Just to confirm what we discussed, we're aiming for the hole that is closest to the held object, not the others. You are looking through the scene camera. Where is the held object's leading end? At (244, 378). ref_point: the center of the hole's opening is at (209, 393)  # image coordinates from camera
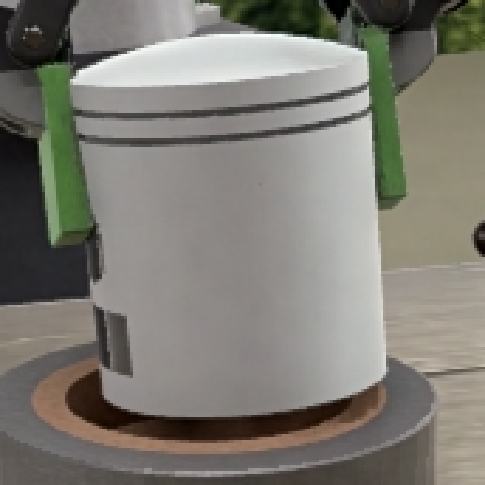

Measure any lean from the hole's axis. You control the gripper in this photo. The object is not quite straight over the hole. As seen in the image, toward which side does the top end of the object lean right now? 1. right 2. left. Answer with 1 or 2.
2
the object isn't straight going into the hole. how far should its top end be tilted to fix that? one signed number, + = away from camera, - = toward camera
-4°
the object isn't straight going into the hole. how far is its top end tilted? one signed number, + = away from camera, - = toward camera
+4°
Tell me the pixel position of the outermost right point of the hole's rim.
(353, 392)
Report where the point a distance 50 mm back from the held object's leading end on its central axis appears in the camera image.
(226, 169)
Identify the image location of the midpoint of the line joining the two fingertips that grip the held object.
(235, 249)
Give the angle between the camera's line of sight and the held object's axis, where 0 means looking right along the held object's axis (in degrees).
76 degrees
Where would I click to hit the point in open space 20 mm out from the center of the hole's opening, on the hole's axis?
(208, 313)
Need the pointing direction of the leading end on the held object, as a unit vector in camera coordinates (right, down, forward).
[0.08, 0.93, 0.36]
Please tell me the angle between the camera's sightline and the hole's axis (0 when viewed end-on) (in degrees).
72 degrees
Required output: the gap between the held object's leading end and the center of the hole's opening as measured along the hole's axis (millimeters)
3.5 mm
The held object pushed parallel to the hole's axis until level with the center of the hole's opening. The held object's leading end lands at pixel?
(244, 392)
